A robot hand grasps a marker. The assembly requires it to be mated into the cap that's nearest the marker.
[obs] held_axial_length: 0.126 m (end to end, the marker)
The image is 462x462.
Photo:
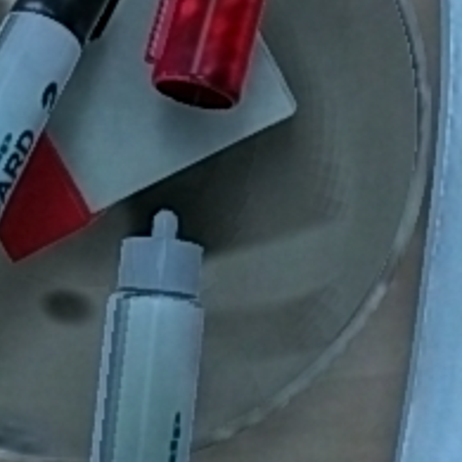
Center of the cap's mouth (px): (193, 95)
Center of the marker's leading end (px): (166, 210)
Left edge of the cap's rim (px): (155, 85)
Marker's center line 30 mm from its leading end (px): (143, 421)
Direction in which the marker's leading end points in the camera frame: [0.11, -0.99, 0.05]
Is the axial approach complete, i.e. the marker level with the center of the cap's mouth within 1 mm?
No
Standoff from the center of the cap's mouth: 20.5 mm
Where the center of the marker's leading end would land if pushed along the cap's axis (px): (200, 77)
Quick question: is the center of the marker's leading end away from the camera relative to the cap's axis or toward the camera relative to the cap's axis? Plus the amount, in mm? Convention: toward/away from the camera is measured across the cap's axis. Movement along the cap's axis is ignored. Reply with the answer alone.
Toward, 10.3 mm
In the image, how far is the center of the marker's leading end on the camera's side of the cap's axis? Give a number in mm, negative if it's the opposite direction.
10.3
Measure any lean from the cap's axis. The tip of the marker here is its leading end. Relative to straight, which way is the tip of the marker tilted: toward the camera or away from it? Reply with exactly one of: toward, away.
away
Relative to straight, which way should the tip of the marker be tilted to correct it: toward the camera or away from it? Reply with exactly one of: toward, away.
toward
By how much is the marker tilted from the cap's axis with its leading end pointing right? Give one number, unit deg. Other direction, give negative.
-8
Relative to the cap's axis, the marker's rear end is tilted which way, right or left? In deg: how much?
Right, 8°
